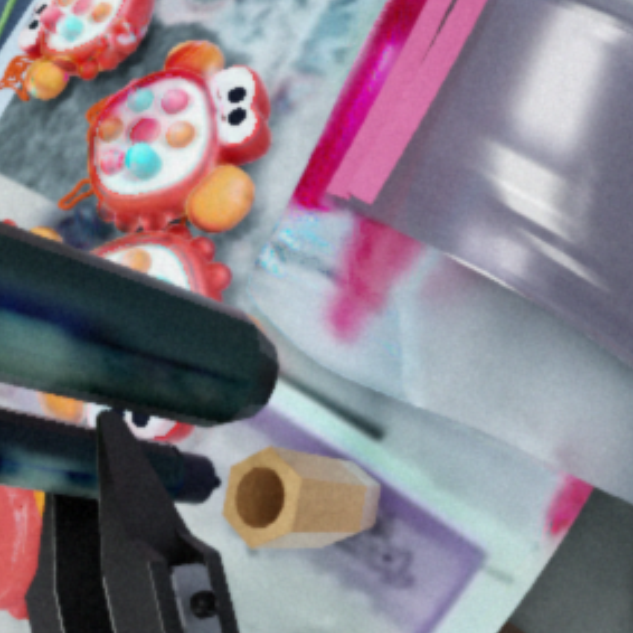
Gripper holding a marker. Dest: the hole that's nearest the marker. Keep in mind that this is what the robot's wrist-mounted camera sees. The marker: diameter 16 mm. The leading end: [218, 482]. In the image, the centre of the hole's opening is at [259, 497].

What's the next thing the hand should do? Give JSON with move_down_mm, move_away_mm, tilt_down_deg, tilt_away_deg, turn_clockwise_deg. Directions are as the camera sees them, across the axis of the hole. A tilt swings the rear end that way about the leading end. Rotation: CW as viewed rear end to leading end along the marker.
{"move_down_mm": 2.8, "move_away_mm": 4.6, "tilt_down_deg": 1, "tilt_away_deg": 1, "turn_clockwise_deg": 0}

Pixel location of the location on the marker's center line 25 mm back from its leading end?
[149, 472]

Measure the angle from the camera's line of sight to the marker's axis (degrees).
41°

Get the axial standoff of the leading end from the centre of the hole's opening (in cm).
2.39 cm

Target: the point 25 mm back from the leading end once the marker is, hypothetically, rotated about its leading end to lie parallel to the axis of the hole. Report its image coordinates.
[147, 473]
